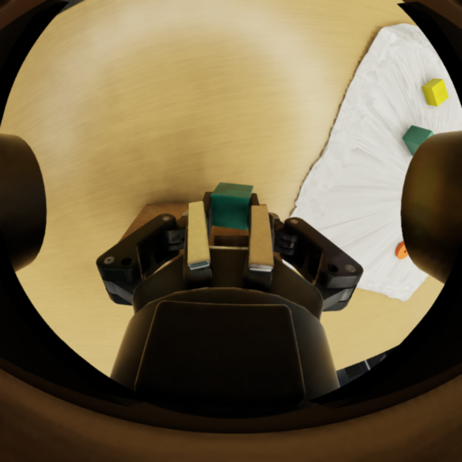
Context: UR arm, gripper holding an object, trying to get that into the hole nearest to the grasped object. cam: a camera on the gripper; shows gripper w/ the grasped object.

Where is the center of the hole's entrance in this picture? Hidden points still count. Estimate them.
(231, 244)

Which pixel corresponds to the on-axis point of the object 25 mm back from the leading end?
(233, 192)

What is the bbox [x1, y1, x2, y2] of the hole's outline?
[211, 235, 250, 255]

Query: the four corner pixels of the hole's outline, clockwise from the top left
(214, 235), (248, 235), (250, 255), (211, 254)

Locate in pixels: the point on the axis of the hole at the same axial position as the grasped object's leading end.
(231, 227)

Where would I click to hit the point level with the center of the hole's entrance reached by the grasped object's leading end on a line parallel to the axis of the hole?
(232, 236)

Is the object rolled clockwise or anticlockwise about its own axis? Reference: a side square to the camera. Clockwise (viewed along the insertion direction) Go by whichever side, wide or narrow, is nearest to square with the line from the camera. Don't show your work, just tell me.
clockwise

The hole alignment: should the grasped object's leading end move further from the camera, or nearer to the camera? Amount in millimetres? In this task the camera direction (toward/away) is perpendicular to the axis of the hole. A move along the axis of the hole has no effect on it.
nearer, 13 mm

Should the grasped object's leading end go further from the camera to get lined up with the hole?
no

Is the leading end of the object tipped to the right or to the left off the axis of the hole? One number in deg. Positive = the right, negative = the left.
-1

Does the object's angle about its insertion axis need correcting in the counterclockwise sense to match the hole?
Yes.

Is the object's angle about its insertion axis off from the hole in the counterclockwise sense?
No.

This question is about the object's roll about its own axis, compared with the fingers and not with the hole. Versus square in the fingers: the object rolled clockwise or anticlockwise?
clockwise
